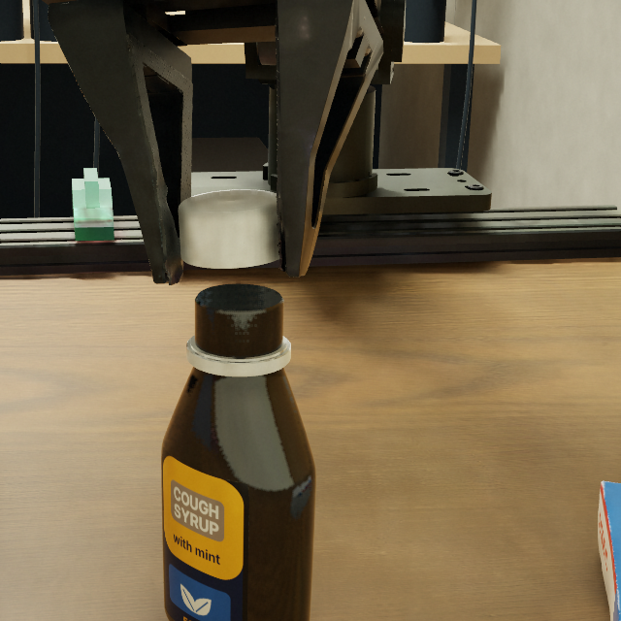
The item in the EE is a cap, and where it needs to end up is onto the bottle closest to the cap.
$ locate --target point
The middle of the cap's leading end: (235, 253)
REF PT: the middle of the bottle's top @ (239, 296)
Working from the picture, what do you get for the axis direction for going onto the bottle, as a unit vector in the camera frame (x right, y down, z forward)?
[-0.03, 0.94, 0.33]
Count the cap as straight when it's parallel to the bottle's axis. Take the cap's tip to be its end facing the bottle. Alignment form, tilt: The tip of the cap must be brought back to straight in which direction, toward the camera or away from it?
The tip must be brought back 2° away from the camera.
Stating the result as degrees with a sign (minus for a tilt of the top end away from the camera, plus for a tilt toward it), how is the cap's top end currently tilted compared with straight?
-2°
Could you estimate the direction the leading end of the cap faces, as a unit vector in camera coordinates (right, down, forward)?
[0.05, 0.95, 0.31]
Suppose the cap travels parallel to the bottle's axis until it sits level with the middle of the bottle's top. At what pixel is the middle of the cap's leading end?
(234, 291)
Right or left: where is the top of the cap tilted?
left
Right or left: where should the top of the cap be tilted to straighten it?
right
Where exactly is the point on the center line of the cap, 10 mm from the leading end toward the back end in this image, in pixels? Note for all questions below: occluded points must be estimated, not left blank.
(232, 219)
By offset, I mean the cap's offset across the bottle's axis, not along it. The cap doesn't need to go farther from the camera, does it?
No, it doesn't.
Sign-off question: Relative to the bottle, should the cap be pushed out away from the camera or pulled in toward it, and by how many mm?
In toward the camera, 5 mm
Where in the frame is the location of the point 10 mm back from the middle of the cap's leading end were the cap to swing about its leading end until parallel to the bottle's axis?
(235, 219)
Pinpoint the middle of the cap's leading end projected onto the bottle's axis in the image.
(239, 258)
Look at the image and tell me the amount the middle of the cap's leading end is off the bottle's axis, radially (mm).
5
